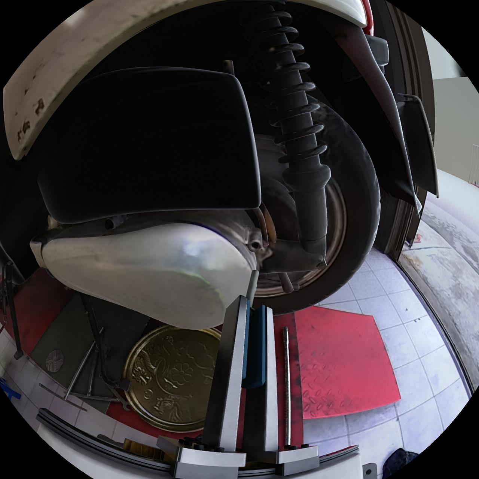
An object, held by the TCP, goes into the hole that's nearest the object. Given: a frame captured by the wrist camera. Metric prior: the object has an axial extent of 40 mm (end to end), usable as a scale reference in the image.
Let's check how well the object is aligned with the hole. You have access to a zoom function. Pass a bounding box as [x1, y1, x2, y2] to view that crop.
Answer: [220, 220, 320, 320]
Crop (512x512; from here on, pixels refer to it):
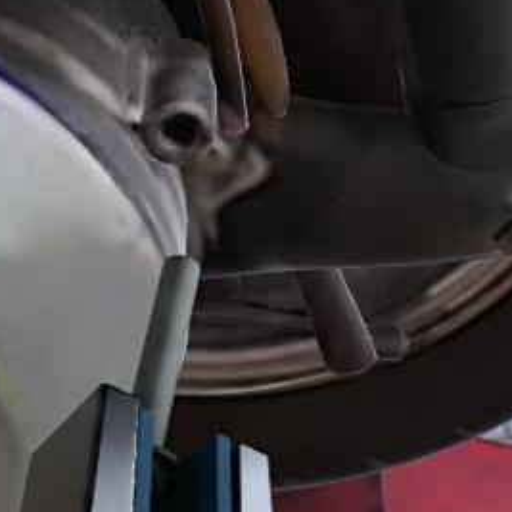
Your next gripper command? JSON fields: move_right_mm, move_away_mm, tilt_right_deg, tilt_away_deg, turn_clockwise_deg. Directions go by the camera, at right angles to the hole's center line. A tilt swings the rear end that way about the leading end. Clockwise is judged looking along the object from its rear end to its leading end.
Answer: {"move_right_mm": -2.2, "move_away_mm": 2.4, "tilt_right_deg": 7, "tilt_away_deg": -14, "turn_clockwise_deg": 0}
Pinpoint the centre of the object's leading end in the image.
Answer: [181, 264]
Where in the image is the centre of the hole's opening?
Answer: [177, 134]
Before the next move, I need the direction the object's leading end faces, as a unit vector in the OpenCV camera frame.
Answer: [0.22, -0.69, 0.69]
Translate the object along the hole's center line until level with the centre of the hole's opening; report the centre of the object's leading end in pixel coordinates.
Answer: [189, 124]
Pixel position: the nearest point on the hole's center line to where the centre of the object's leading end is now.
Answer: [167, 274]
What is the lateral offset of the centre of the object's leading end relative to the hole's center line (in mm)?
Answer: 3.3
